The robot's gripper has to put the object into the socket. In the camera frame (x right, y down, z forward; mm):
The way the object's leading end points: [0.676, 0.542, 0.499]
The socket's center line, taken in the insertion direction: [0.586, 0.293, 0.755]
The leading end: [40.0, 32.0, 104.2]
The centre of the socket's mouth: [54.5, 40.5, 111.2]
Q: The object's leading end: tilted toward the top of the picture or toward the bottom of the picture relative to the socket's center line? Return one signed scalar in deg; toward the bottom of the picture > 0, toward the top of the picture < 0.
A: 19

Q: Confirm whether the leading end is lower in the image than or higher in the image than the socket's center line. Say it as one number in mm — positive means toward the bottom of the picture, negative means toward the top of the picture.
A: -5

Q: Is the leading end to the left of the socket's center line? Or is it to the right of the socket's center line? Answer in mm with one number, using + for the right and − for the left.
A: -6

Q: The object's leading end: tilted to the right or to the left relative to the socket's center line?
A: right
